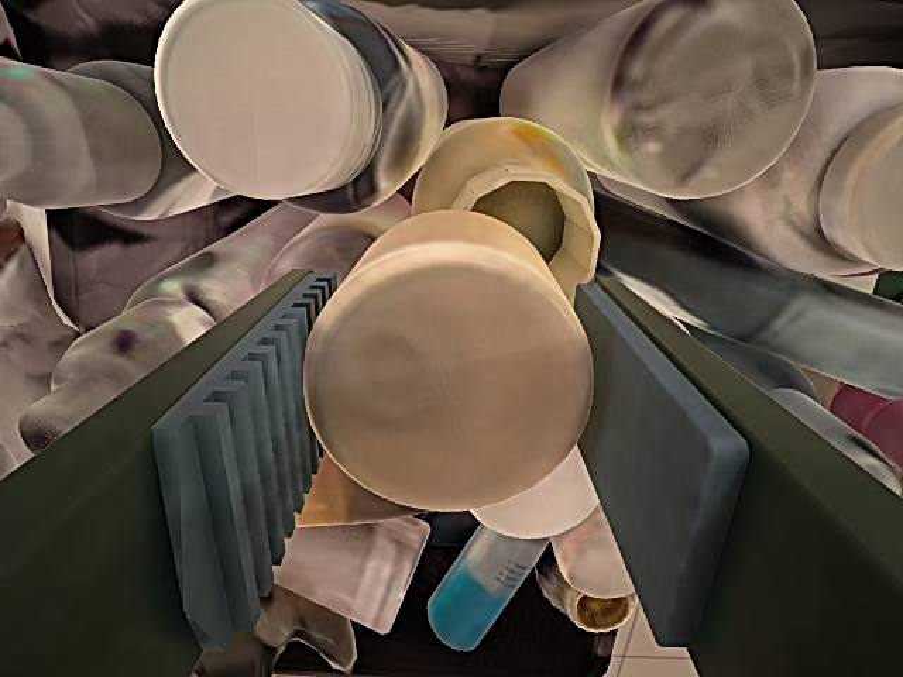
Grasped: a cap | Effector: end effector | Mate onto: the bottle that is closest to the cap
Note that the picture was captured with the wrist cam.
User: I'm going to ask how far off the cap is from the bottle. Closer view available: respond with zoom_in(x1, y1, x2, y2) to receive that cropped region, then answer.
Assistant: zoom_in(130, 0, 670, 540)
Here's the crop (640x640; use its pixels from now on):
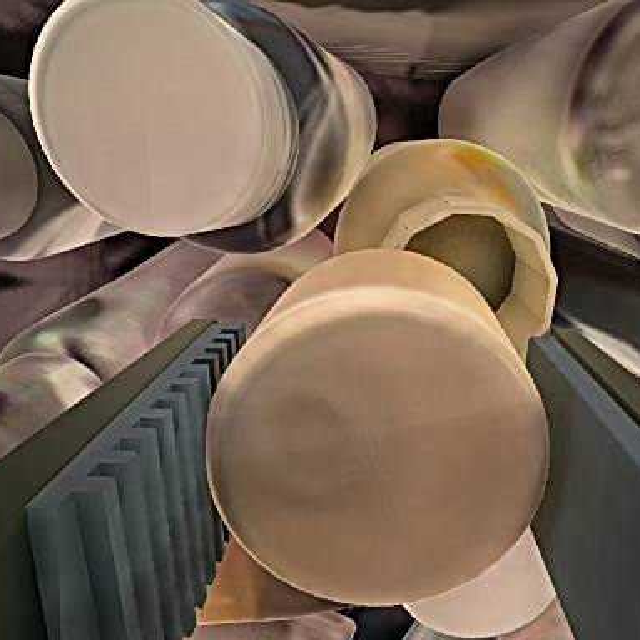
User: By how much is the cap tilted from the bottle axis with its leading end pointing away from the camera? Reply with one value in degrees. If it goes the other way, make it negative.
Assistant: 1.4
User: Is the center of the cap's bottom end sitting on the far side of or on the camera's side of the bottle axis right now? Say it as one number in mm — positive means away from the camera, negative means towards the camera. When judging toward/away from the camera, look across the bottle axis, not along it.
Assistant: 2
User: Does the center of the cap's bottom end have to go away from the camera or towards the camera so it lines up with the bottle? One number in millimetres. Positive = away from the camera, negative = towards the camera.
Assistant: -2
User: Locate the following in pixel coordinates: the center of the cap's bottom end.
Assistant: (382, 375)
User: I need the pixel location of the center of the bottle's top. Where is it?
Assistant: (467, 298)
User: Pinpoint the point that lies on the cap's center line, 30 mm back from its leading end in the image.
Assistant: (381, 462)
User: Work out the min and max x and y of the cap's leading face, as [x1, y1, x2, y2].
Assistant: [258, 248, 506, 484]
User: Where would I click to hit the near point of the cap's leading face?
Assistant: (340, 254)
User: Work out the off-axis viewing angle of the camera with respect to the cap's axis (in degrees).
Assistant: 19.1 degrees
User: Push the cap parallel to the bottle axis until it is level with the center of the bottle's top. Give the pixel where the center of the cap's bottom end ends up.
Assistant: (380, 337)
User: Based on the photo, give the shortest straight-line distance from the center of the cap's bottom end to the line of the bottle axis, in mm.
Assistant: 18 mm
